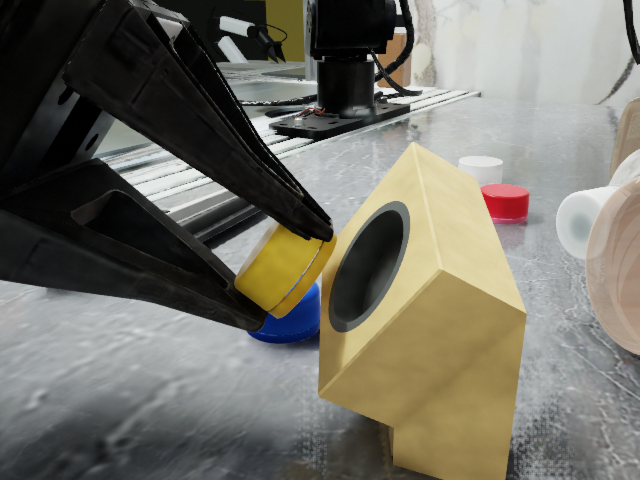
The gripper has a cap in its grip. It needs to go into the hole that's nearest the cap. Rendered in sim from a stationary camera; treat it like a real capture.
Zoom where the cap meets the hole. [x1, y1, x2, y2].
[160, 150, 430, 420]
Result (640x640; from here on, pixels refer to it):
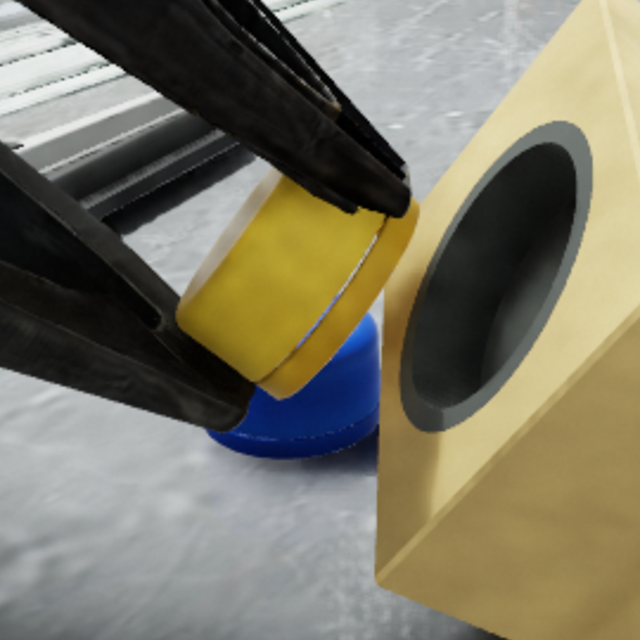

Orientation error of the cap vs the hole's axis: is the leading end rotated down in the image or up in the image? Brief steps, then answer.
Leading end at [347, 299]
10 mm back along its center line: [283, 253]
If it were straight, that would be at [278, 266]
The difference has a component of 13.7 px up in the image
At about 8.11 px/mm, that's 13.7 / 8.11 = 1.7 mm
Its back end leans asin(1.7 / 10) = 10° that way, so its leading end points down in the image
Final answer: down

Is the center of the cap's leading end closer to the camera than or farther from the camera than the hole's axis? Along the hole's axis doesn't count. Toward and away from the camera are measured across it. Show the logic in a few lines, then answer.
Leading end at [347, 299], hole at [489, 273]
Gap along the axis ≈ 8.0 mm
Pushed straight in, it lands at [401, 325]
Its miss has a component of 55.8 px farther from the camera
Scale that way ≈ 3.02 px/mm
Offset = 55.8 / 3.02 = 18.5 mm
Final answer: farther

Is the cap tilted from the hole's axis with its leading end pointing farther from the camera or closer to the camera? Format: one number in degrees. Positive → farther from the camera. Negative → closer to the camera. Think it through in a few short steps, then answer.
Leading end at [347, 299]
10 mm back along its center line: [283, 253]
If it were straight, that would be at [278, 266]
The difference has a component of 2.6 px farther from the camera
At about 2.03 px/mm, that's 2.6 / 2.03 = 1.3 mm
Its back end leans asin(1.3 / 10) = 7° that way, so its leading end points closer to the camera
Final answer: -7

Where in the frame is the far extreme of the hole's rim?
[441, 254]

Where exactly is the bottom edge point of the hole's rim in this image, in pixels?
[425, 404]

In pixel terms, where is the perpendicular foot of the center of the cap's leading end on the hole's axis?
[430, 243]
